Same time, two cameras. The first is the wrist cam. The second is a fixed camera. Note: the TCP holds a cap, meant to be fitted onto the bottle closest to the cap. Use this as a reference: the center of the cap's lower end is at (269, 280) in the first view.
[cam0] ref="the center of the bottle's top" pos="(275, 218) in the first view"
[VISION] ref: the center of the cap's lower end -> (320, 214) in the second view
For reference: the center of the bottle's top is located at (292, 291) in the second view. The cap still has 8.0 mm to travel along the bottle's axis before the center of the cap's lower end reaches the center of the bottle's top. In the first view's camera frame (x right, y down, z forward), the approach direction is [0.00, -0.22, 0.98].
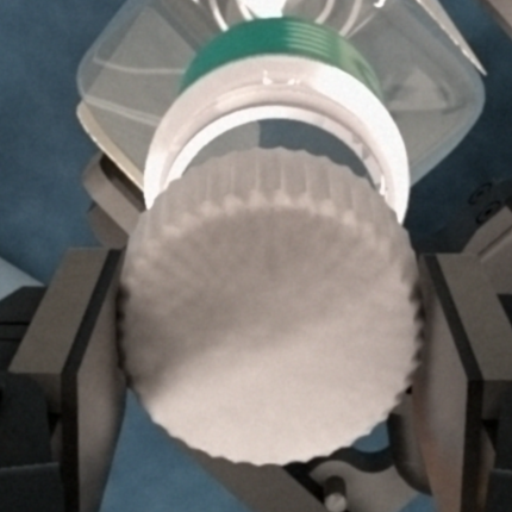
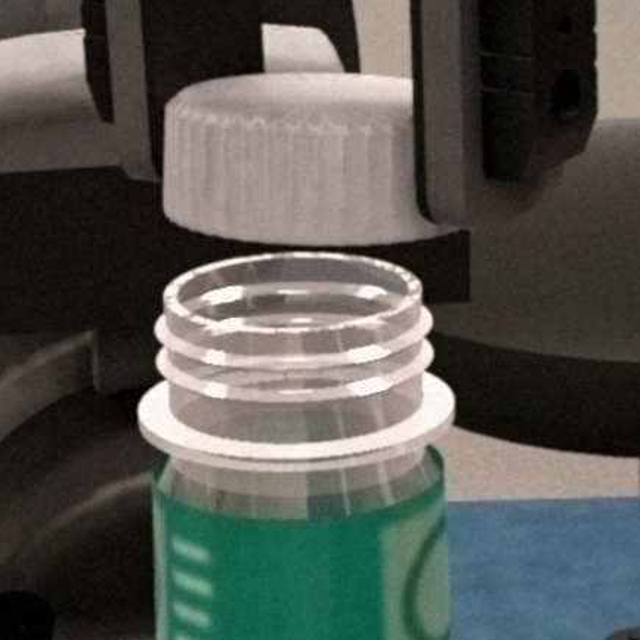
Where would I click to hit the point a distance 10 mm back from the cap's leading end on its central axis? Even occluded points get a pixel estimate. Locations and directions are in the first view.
(269, 321)
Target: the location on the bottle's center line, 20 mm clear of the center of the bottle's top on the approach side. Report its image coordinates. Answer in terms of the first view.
(272, 276)
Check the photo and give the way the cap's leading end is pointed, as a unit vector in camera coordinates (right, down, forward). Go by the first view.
[-0.02, -0.32, 0.95]
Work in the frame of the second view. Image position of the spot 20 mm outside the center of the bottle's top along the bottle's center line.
(287, 126)
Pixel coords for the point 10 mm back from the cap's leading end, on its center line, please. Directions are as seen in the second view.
(321, 130)
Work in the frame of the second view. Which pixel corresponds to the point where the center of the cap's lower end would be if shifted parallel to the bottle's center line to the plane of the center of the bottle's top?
(322, 279)
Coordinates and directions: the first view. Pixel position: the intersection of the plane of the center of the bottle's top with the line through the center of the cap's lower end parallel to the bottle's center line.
(270, 257)
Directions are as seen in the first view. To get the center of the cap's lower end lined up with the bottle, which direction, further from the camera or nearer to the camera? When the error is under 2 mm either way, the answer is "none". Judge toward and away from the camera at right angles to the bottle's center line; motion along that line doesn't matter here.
Nearer
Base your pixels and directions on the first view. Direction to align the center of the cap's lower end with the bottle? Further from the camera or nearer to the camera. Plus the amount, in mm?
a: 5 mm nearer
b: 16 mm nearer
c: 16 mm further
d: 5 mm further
a
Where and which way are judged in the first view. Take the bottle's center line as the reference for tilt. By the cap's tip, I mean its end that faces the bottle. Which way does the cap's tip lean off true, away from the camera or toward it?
Toward
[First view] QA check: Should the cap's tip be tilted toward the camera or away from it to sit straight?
The tip should be tilted 6° away from the camera.
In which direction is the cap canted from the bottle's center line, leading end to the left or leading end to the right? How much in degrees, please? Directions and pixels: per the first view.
Left, 1 degree
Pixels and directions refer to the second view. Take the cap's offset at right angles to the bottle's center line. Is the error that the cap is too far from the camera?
Yes
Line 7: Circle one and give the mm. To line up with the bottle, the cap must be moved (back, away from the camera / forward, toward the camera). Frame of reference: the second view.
Forward, toward the camera, 4 mm
